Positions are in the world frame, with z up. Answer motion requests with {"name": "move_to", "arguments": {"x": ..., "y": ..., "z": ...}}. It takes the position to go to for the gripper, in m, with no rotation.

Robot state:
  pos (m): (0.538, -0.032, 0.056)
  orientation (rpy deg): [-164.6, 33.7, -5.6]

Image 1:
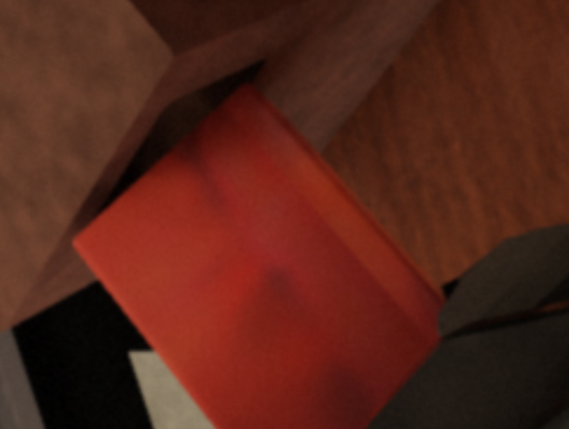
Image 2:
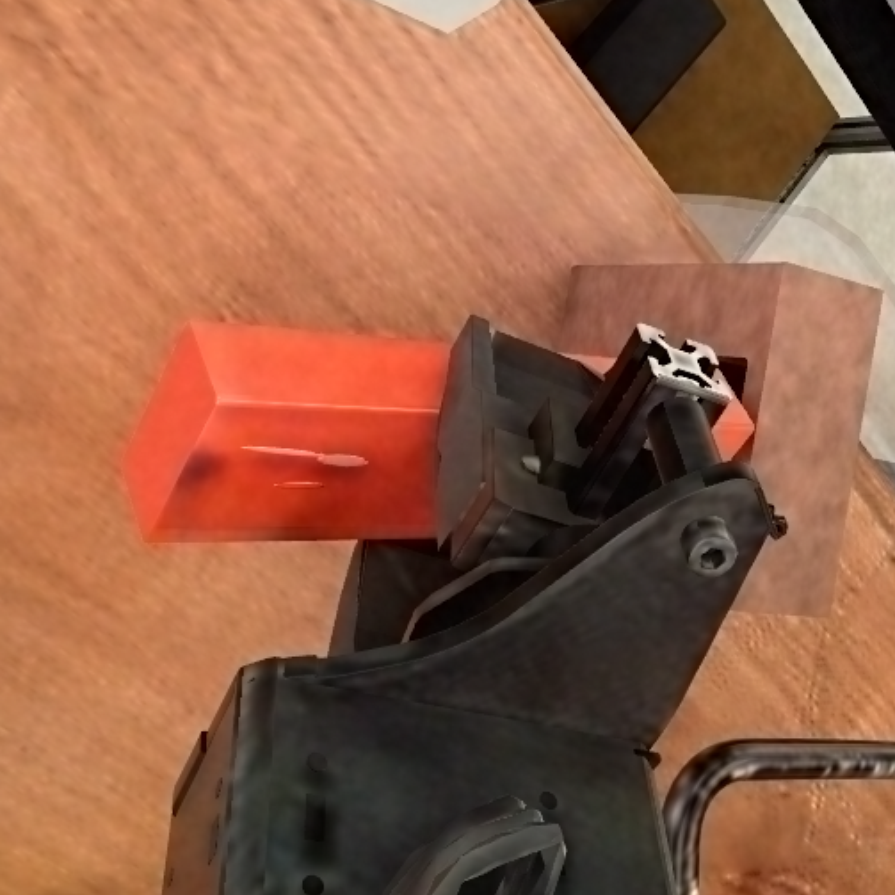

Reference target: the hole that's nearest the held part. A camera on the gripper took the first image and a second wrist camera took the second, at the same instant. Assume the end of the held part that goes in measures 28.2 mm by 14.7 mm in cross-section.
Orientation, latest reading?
[-164.6, 33.7, -5.6]

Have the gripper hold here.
{"name": "move_to", "arguments": {"x": 0.538, "y": -0.032, "z": 0.056}}
